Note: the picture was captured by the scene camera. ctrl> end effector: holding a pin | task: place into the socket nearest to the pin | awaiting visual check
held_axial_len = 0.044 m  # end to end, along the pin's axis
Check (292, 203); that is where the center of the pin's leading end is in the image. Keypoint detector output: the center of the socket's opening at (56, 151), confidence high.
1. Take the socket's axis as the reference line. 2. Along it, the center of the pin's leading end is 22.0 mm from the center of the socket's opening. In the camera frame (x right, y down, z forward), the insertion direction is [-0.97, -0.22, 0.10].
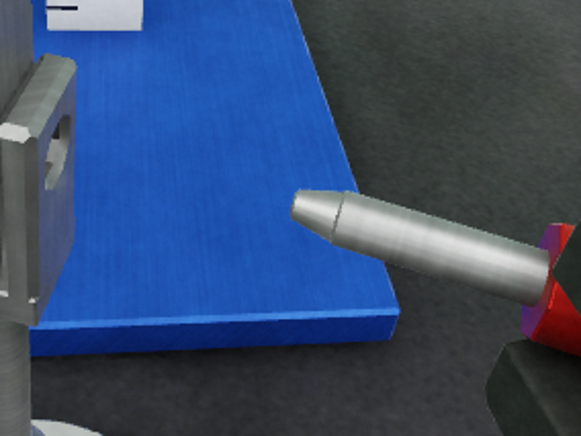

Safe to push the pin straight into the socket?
No. Swing the pin's rear end 4° up in the image and 5° farther from the camera, pivoting on its leading end. Then push it straight in.
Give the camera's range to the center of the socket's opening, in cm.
8.1 cm
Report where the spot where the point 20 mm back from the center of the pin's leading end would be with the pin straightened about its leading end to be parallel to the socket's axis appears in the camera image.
(517, 256)
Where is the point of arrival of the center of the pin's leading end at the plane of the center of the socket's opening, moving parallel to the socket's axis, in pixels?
(57, 148)
